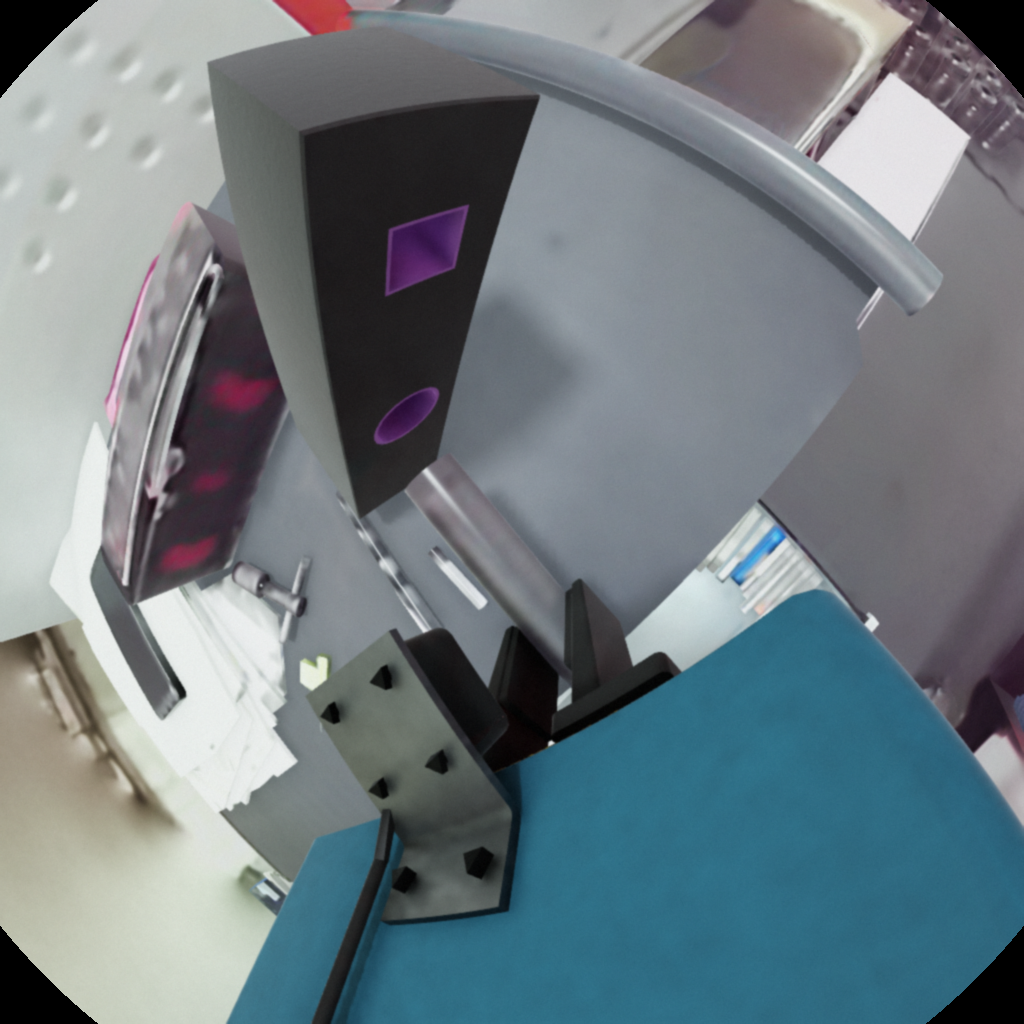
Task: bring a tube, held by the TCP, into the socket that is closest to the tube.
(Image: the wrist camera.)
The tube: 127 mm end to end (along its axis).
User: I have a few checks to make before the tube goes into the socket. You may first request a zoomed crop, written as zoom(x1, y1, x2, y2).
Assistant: zoom(320, 380, 640, 700)
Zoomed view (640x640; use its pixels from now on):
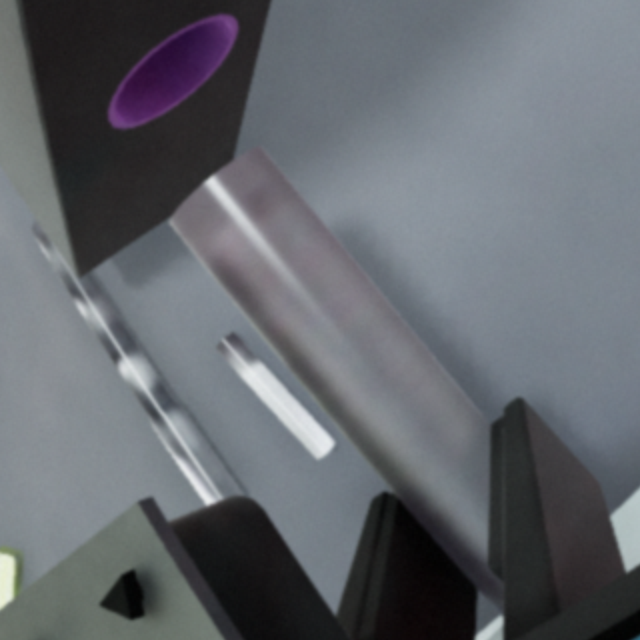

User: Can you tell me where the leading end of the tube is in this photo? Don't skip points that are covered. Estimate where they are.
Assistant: (210, 179)

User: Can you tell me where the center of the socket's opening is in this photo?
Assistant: (174, 73)

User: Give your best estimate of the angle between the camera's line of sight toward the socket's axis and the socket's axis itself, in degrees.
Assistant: 67°

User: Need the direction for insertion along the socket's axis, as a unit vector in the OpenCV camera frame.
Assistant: [-0.63, -0.77, 0.09]

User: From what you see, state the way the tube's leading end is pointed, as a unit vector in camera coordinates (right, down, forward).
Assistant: [-0.63, -0.77, -0.02]

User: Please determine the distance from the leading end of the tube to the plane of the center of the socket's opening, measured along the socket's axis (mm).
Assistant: 18.7 mm

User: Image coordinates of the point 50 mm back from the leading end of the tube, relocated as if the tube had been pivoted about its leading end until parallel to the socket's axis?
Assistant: (394, 411)

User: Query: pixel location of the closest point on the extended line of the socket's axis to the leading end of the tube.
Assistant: (237, 153)

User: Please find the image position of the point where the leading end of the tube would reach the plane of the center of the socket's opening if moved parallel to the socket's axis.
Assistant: (148, 99)

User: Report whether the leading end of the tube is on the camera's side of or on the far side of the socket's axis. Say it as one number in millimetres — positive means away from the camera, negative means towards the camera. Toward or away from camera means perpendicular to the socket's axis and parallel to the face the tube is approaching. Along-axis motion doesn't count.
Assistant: 2.2

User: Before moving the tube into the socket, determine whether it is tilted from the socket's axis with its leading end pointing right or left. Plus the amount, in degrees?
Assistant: Left, 1°

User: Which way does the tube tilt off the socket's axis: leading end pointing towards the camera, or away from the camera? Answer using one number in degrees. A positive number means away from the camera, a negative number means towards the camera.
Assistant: -6
